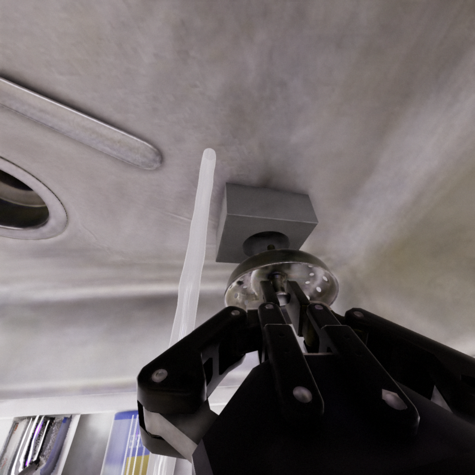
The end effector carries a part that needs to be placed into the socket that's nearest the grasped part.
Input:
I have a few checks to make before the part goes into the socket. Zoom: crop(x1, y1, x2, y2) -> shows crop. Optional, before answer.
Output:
crop(200, 180, 350, 330)
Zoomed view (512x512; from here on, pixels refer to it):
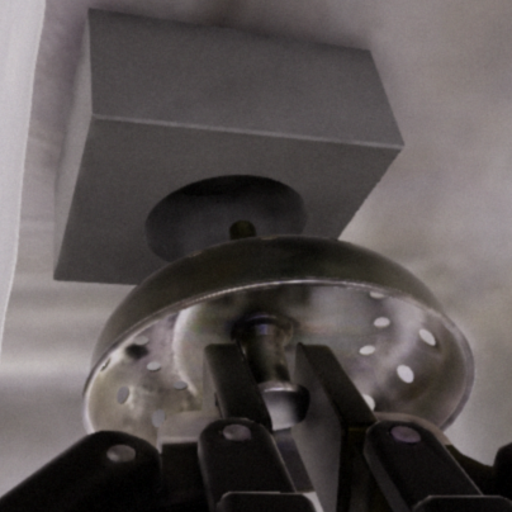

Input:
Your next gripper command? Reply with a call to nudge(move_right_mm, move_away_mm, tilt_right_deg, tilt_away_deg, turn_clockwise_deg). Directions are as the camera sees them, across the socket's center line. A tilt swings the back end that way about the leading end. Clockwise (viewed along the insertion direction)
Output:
nudge(-4.0, -0.3, 0, 10, 0)
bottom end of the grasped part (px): [241, 227]
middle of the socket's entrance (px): [225, 226]
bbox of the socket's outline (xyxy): [143, 175, 307, 270]
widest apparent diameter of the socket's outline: 165 px
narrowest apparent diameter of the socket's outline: 93 px
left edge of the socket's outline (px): [145, 239]
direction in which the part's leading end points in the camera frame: [-0.02, -0.68, 0.73]

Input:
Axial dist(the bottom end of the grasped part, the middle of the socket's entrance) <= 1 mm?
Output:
yes
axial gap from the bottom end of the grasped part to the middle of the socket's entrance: 0.07 cm
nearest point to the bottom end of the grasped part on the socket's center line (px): [225, 229]
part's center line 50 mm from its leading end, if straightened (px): [275, 418]
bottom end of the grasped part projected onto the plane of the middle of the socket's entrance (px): [241, 225]
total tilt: 10 deg
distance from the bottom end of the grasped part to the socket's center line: 0.40 cm
